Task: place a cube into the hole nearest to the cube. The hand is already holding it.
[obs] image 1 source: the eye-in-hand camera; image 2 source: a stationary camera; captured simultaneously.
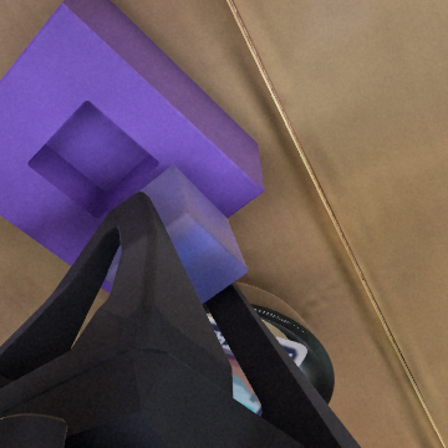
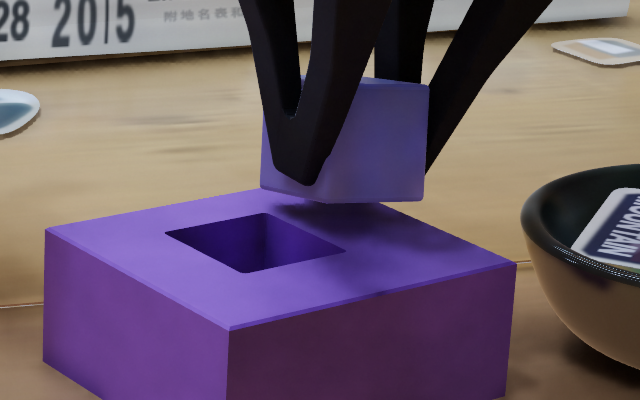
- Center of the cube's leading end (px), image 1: (165, 219)
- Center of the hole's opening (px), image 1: (92, 163)
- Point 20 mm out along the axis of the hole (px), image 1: (77, 199)
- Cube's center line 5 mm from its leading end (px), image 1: (167, 228)
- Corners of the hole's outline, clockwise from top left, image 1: (86, 98), (160, 163), (97, 219), (26, 164)
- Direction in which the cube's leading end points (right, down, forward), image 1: [-0.11, -0.52, 0.85]
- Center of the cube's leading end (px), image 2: (340, 195)
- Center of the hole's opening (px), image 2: (255, 241)
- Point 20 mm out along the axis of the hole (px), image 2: (259, 158)
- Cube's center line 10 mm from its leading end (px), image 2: (342, 153)
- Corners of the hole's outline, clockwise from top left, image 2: (162, 232), (265, 212), (348, 251), (243, 274)
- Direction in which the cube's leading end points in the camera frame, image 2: [-0.05, 0.99, 0.11]
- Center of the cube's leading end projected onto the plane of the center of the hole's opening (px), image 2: (339, 217)
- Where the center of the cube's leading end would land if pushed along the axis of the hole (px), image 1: (166, 209)

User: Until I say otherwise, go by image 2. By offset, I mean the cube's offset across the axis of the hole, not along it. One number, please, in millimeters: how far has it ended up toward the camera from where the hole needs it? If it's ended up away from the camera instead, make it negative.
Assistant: -21 mm

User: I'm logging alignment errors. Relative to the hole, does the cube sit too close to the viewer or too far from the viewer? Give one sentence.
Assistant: It sits too far from the viewer.

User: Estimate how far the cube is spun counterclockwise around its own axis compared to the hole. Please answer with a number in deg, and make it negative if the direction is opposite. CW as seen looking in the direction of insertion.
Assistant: -6

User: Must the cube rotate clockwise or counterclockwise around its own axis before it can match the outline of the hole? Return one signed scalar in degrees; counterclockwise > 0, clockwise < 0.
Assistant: 6

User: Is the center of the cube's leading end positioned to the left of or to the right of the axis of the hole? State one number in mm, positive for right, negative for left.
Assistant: 19

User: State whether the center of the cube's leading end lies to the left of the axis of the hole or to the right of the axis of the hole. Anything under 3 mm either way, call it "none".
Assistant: Right

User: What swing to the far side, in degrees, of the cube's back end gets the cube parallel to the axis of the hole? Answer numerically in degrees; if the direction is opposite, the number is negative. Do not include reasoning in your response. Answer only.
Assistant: -12

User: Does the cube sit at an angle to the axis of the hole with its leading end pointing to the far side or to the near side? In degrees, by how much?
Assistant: 12° to the near side
